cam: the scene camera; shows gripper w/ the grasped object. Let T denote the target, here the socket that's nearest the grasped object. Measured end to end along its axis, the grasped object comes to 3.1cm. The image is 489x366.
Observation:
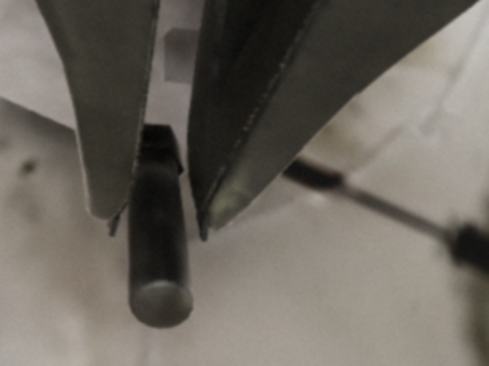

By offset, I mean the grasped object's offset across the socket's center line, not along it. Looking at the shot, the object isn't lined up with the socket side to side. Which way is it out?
Left

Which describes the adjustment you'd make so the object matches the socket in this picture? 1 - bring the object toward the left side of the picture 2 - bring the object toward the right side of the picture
2

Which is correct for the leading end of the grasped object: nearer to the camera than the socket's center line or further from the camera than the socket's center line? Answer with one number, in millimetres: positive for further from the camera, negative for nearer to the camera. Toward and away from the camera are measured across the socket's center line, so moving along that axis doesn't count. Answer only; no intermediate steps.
+3.2

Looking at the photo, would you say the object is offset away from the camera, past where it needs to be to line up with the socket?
Yes

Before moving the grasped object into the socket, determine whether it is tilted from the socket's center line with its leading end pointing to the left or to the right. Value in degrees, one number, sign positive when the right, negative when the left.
-4

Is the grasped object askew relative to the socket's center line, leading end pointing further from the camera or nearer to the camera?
Further

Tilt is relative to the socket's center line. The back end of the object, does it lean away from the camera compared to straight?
No

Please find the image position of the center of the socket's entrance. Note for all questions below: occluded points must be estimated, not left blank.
(192, 58)

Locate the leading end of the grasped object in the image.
(149, 144)

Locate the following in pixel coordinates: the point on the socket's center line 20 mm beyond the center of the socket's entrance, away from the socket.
(196, 150)

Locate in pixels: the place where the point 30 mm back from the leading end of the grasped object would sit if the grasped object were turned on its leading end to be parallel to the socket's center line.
(146, 336)

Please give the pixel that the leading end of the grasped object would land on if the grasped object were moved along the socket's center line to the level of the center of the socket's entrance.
(151, 69)

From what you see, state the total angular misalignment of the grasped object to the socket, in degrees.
18°
